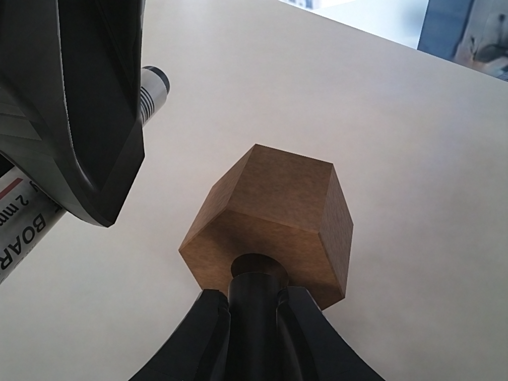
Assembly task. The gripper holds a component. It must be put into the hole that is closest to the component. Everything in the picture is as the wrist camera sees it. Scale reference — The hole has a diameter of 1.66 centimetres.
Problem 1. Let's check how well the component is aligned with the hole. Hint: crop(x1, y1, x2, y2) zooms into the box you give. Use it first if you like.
crop(140, 191, 330, 381)
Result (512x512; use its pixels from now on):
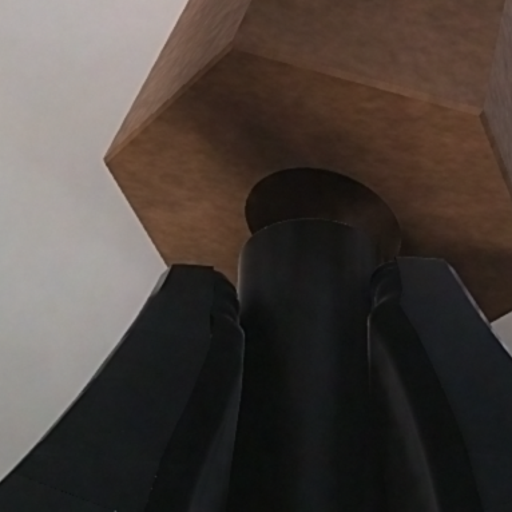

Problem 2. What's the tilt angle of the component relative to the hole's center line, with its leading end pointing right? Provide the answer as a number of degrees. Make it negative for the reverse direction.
-14

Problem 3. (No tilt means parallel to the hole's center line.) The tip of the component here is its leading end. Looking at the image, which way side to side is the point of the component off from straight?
Left

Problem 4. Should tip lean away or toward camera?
away

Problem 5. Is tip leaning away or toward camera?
toward

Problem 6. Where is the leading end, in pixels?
[311, 258]

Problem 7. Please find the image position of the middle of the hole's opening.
[322, 226]

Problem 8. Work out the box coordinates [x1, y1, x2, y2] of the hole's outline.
[244, 167, 400, 281]

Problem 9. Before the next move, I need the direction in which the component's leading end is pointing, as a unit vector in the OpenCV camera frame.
[0.01, -0.70, 0.71]

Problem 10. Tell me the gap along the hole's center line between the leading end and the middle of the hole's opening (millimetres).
5 mm

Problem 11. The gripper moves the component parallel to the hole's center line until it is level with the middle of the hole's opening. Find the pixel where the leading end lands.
[321, 225]
